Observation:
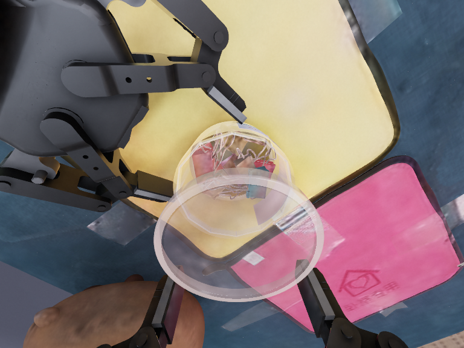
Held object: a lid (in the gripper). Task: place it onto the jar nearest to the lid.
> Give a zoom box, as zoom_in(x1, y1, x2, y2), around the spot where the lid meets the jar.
zoom_in(110, 98, 360, 348)
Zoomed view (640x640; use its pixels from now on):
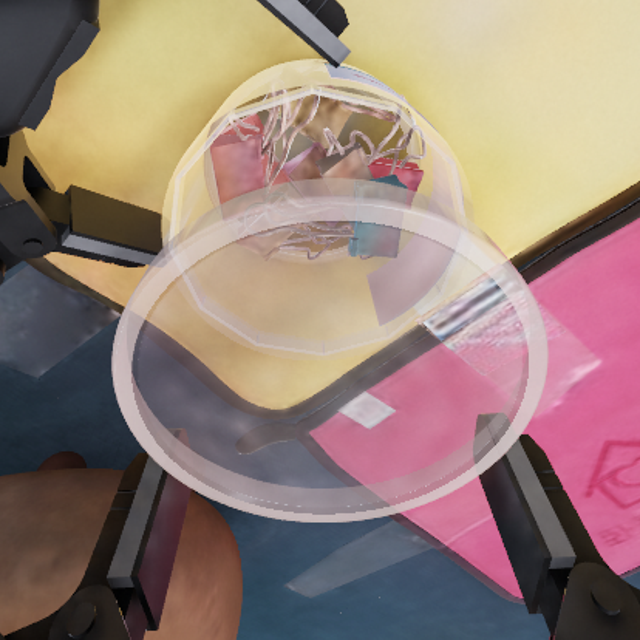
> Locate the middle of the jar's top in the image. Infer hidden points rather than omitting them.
(319, 240)
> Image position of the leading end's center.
(328, 362)
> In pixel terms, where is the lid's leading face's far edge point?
(340, 488)
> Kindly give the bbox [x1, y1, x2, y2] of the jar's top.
[169, 92, 466, 353]
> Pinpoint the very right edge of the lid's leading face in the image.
(528, 347)
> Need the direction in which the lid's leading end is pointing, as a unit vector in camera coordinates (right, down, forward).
[-0.01, -0.41, 0.91]
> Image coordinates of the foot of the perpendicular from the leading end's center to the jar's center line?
(325, 310)
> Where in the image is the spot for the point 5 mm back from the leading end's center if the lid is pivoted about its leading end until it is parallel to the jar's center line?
(330, 377)
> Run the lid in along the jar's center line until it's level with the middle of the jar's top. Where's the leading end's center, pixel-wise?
(321, 284)
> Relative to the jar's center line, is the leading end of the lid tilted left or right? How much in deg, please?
right, 1°
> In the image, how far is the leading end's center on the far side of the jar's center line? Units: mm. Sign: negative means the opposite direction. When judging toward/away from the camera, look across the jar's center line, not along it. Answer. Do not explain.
16.0
